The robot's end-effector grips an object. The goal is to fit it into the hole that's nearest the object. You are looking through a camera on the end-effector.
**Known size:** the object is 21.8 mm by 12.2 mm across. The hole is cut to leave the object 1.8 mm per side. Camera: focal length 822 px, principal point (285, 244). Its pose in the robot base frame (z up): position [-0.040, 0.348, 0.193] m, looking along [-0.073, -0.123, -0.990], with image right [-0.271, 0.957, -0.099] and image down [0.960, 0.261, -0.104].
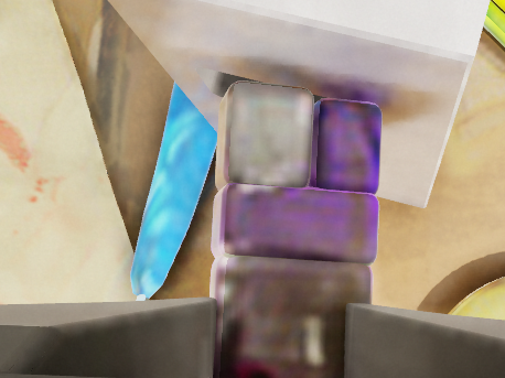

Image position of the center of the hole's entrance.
(279, 99)
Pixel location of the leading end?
(298, 94)
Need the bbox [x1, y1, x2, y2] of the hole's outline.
[191, 64, 359, 131]
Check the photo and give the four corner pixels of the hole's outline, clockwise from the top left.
(191, 64), (356, 104), (359, 131), (213, 95)
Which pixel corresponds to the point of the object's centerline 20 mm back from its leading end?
(291, 236)
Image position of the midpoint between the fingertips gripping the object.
(279, 344)
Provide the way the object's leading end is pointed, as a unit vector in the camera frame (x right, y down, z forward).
[0.05, -1.00, 0.06]
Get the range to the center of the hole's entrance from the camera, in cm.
13.0 cm
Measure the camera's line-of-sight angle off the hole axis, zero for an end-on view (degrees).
76.3
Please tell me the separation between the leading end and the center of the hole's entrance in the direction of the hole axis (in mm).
2
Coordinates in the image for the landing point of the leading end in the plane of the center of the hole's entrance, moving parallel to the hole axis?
(301, 84)
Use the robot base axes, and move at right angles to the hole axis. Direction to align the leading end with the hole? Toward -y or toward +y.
-y
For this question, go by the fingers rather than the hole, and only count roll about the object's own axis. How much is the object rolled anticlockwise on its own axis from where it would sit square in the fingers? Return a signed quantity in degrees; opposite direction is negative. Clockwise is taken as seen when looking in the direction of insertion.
-11.5
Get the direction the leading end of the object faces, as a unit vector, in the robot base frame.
[-0.98, -0.22, 0.03]
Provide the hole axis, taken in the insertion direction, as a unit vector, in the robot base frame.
[-1.00, 0.00, 0.00]
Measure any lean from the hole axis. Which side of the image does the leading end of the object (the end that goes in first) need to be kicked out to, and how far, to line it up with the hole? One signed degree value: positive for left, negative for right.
-12.8°
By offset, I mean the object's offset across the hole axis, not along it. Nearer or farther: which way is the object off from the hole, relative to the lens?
Nearer
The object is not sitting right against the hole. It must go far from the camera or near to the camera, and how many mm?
Far from the camera, by 12 mm.
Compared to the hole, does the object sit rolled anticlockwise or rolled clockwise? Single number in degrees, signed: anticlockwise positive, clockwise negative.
-19.3
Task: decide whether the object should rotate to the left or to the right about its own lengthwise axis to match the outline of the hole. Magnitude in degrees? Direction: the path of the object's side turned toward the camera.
19.3° left
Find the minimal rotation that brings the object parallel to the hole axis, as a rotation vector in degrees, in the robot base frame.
[0, -2, -13]
